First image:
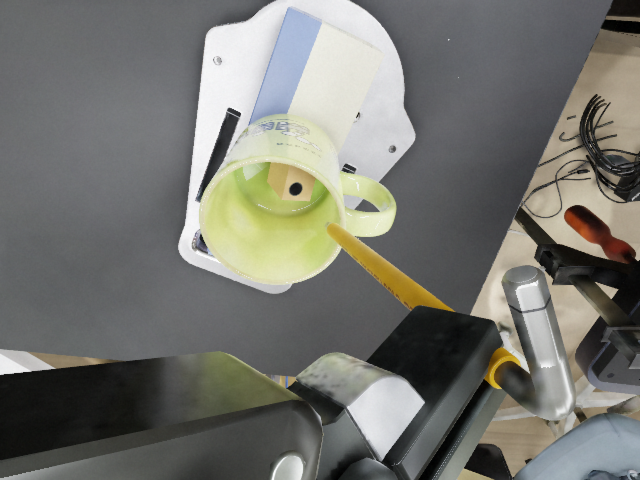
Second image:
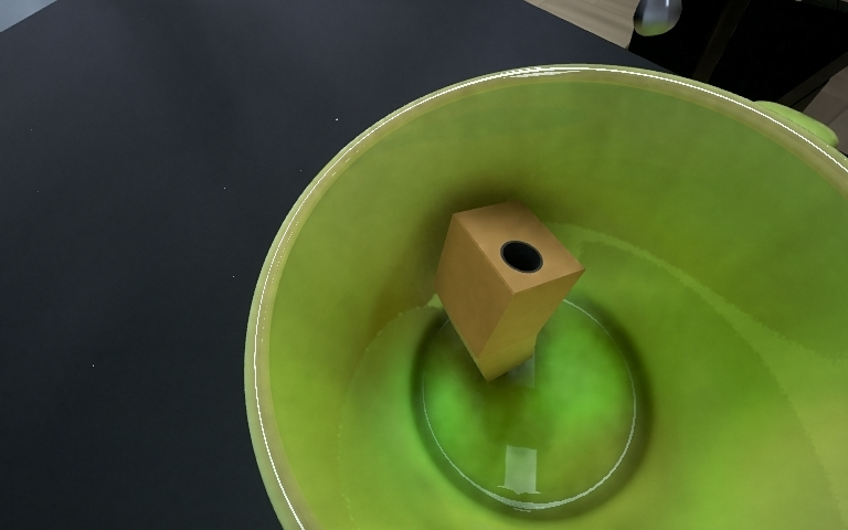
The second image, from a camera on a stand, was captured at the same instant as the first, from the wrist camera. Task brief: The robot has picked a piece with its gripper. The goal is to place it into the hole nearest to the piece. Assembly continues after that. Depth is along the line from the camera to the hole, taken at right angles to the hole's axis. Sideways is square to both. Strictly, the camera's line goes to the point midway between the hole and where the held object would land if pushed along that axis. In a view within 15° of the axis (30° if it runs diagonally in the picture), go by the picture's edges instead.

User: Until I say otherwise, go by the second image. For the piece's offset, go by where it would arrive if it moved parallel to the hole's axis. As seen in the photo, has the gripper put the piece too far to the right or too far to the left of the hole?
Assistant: It has put it too far to the right.
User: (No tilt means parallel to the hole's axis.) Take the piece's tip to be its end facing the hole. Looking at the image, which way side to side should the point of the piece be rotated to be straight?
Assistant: Left
